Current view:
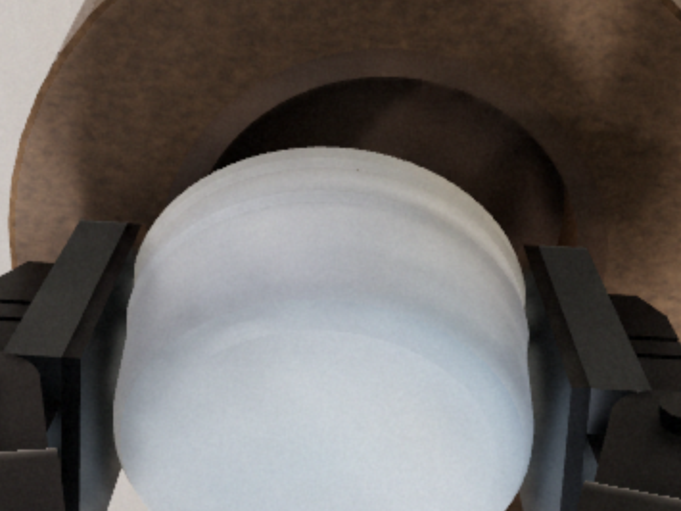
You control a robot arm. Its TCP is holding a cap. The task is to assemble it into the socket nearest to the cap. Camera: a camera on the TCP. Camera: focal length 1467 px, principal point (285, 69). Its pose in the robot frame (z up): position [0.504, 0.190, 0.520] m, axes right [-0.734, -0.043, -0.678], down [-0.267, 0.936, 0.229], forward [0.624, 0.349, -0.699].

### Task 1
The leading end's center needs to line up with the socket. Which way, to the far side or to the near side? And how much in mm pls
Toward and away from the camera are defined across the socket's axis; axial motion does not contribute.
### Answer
Far side, 0.8 mm
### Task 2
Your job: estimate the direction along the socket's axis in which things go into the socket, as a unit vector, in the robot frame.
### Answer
[0.65, -0.03, -0.76]
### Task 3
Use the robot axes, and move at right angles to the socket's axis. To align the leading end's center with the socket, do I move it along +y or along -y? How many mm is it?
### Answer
+y, 0.4 mm
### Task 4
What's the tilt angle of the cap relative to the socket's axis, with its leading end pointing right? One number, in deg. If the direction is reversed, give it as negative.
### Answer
1
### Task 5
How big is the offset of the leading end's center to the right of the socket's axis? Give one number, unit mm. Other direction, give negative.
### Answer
-6.1
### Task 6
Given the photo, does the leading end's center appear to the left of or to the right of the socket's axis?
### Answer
Left
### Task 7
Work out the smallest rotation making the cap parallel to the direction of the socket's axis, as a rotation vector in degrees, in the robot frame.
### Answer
[8, 0, 7]
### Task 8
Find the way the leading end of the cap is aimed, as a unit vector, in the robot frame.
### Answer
[0.63, -0.21, -0.75]
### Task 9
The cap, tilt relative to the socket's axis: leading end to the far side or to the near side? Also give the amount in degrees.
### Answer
Near side, 10°
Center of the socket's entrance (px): (382, 256)
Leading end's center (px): (327, 305)
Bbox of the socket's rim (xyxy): [190, 76, 578, 418]
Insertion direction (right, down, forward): [0.04, -0.37, 0.93]
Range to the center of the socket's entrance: 16.6 cm
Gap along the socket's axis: 12.0 mm
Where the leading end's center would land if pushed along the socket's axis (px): (328, 249)
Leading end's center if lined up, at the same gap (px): (385, 312)
